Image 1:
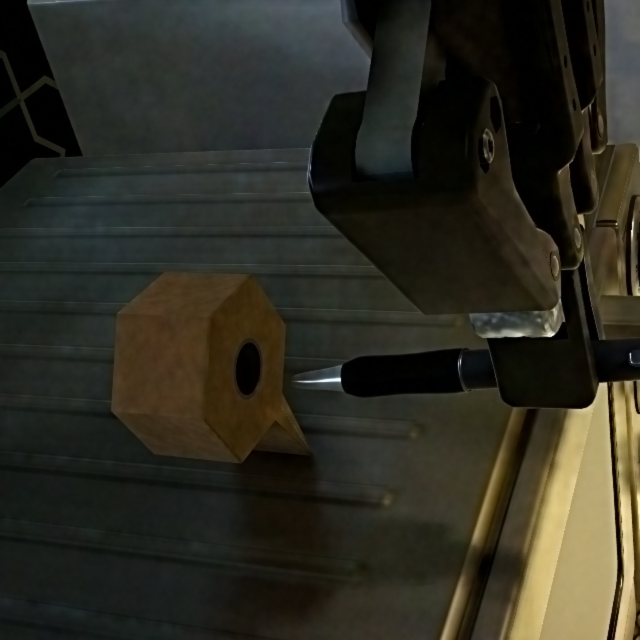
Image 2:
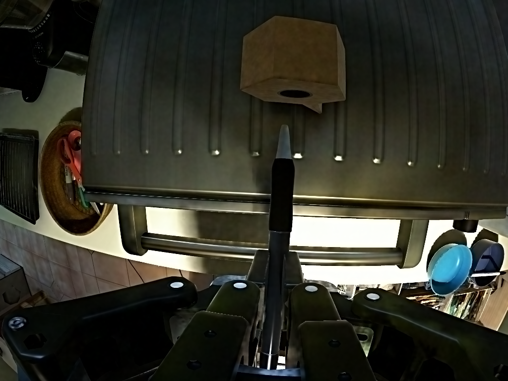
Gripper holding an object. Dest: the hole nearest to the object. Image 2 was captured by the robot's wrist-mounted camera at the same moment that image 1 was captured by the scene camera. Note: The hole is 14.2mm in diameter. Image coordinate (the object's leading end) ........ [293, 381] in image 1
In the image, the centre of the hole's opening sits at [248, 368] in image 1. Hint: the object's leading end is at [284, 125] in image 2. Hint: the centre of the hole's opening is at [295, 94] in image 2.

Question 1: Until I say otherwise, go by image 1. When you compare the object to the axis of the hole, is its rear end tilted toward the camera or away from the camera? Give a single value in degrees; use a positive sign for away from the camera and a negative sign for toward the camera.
-4.5
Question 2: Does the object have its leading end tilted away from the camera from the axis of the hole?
Yes
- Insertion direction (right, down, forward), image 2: [0.05, -0.99, -0.16]
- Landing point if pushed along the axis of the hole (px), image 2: [286, 93]
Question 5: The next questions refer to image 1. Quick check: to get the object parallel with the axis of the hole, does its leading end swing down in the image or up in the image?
Up
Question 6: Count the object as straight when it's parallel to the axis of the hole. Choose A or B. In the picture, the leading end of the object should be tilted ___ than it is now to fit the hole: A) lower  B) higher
B
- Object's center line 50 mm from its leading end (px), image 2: [279, 233]
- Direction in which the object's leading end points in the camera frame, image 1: [-0.88, 0.08, 0.47]
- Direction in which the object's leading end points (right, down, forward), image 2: [0.05, -1.00, -0.02]
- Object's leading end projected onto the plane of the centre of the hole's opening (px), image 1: [241, 377]
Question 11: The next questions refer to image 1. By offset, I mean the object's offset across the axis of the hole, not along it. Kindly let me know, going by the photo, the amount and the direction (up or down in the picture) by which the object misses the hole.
Down, 3 mm
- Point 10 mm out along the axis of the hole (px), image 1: [281, 371]
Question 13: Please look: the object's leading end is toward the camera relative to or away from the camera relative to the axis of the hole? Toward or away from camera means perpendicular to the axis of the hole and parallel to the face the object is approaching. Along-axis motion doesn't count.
Toward
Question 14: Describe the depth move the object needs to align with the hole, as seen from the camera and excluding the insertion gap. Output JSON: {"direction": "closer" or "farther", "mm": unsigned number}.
{"direction": "farther", "mm": 3}
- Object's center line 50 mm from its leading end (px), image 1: [473, 369]
